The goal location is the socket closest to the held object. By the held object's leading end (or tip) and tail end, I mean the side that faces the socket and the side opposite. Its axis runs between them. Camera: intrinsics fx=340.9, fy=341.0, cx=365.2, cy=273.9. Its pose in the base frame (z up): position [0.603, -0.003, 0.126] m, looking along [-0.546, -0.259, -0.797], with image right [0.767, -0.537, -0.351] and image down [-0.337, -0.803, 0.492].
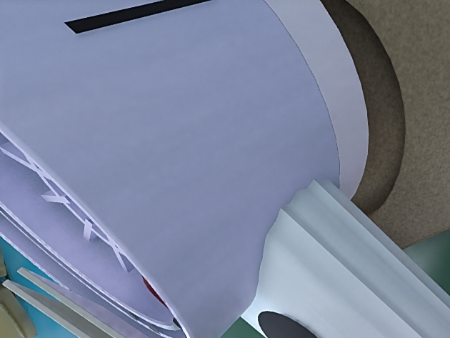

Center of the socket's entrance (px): [290, 130]
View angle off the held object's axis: 49°
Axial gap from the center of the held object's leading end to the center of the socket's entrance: 13.6 mm
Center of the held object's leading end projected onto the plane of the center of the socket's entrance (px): [288, 102]
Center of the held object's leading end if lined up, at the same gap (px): [263, 138]
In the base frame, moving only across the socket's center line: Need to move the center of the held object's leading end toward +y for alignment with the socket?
No
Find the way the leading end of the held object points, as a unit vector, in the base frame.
[0.27, 0.12, -0.96]
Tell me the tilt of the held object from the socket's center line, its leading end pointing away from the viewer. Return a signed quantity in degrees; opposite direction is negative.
-12
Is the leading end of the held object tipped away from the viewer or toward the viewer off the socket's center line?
Toward
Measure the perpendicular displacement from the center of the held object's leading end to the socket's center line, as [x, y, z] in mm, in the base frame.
[-4.5, -5.8, 0.0]
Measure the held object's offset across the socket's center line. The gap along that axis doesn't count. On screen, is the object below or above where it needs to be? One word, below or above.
above
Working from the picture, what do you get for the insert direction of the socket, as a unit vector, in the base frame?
[0.00, 0.00, -1.00]
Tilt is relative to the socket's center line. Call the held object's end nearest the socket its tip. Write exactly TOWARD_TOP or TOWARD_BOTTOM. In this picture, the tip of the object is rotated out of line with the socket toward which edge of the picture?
TOWARD_TOP
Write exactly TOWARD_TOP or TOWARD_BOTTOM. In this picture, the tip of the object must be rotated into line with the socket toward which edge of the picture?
TOWARD_BOTTOM
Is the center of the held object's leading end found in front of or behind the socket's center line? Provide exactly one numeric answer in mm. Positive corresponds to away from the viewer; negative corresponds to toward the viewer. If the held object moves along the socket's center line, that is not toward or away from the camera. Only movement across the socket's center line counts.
-1.9
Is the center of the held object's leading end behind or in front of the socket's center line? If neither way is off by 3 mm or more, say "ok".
ok
